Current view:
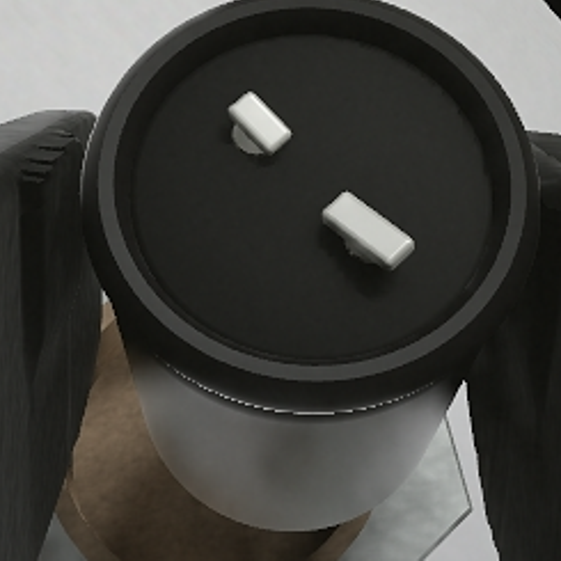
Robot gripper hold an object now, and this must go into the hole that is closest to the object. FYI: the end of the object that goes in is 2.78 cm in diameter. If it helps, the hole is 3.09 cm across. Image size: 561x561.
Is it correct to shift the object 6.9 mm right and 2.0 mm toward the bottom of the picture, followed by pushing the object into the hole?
No. That move goes the wrong way. Shift the object 6.9 mm left and 2.0 mm toward the bottom of the picture. Then push it straight in.
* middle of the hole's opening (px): [216, 426]
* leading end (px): [291, 382]
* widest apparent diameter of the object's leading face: 294 px
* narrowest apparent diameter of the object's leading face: 286 px
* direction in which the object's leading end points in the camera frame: [-0.04, 0.46, 0.89]

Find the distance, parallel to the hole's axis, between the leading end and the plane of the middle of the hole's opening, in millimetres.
Can't tell exactly from nearly end-on: about 4 to 17 mm. A look from the side would settle it.
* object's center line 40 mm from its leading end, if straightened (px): [323, 219]
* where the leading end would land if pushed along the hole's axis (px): [286, 407]
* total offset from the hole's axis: 7.2 mm
